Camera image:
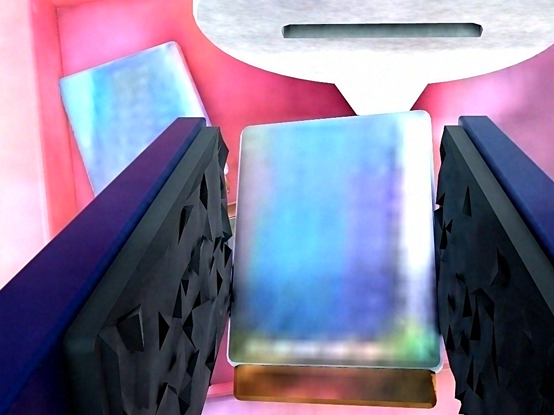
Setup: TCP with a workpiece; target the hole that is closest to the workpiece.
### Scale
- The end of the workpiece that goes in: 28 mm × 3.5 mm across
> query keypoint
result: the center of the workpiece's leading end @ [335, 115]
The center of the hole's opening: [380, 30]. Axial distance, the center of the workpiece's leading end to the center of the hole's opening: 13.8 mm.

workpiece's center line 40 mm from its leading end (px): [335, 400]
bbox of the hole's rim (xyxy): [282, 22, 483, 38]
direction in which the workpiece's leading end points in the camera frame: [0.01, -0.95, 0.31]
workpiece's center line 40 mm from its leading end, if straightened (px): [329, 398]
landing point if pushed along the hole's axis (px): [338, 24]

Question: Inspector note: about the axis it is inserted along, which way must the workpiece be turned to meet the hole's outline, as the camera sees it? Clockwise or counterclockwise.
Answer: clockwise

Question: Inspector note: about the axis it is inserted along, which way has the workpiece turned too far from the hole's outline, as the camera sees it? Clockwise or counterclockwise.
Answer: counterclockwise

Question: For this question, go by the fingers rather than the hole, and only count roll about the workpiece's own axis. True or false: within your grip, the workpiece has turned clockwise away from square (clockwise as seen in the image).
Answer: False

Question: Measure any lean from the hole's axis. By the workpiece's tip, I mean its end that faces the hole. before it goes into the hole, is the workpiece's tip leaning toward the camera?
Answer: no

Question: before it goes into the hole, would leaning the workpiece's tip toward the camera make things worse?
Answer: no

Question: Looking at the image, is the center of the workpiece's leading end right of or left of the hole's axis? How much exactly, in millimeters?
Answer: left, 6 mm

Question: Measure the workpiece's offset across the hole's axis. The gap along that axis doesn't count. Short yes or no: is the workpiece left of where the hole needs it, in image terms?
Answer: Yes

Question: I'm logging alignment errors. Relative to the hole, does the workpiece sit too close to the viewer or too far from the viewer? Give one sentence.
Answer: It sits too close to the viewer.

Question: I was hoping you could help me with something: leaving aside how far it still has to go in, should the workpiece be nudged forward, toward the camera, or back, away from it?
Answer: back
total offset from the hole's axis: 7 mm
